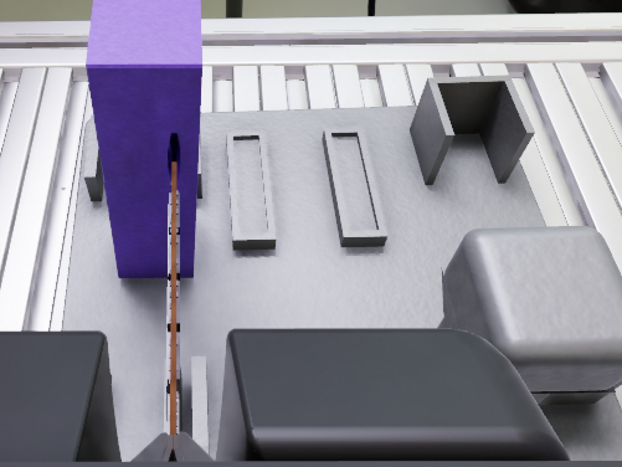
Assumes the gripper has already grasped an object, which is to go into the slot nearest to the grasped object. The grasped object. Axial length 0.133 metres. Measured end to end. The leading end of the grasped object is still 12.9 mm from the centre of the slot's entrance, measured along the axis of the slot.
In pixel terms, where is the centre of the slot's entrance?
[174, 161]

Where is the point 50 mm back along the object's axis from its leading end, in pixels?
[173, 359]

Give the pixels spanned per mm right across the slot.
3.1

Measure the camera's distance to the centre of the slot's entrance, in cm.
21.9 cm

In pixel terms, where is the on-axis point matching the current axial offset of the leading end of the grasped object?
[173, 196]

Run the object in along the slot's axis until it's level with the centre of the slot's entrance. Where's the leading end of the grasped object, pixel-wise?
[174, 154]

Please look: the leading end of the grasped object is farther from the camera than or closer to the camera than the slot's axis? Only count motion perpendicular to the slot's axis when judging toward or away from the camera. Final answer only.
Closer

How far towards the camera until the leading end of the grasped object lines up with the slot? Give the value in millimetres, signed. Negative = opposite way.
-3.9

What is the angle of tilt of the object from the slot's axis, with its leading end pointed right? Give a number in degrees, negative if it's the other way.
0
